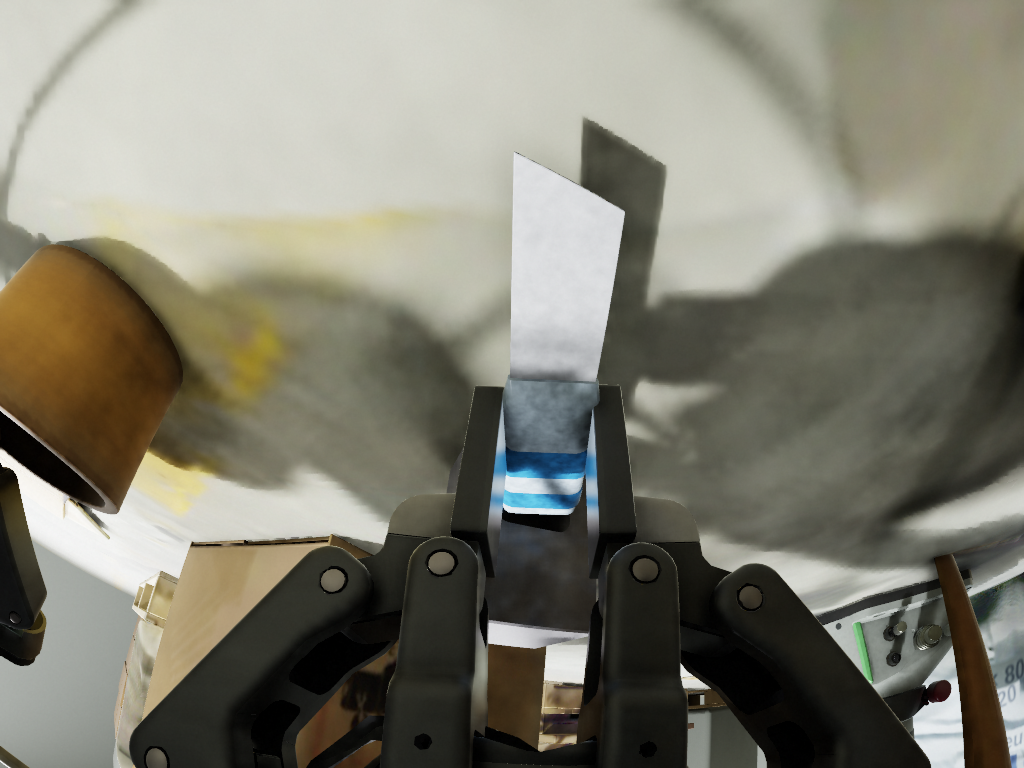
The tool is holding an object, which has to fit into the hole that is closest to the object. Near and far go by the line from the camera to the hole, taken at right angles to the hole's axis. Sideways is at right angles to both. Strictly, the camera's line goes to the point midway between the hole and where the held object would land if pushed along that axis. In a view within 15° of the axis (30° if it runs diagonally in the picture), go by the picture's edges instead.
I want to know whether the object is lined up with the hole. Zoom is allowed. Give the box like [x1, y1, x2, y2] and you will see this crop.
[430, 230, 830, 630]
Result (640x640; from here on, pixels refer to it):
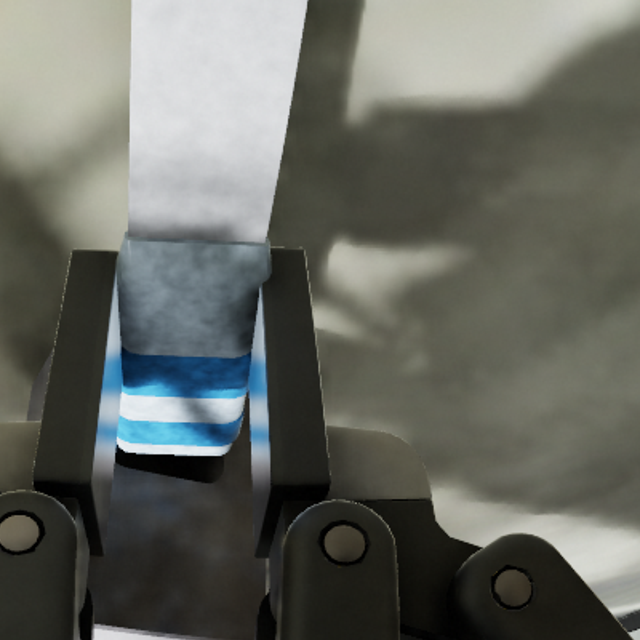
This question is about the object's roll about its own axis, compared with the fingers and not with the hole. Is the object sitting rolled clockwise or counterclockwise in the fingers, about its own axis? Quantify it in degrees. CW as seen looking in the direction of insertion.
1° counterclockwise
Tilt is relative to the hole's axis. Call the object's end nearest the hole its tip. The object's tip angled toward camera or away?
away
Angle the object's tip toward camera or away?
toward
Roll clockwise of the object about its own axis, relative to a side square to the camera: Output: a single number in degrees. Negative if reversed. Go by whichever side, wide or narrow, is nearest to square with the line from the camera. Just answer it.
-5
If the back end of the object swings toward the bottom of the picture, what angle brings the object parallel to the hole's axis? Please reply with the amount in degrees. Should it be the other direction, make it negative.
19
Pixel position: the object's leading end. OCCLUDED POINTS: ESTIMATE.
(173, 444)
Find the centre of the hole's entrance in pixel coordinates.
(167, 453)
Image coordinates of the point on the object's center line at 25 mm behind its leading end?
(183, 365)
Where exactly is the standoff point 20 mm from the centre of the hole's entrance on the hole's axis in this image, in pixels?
(214, 412)
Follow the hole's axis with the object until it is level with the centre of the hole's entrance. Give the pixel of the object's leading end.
(165, 451)
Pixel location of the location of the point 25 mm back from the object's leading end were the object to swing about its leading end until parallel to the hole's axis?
(236, 388)
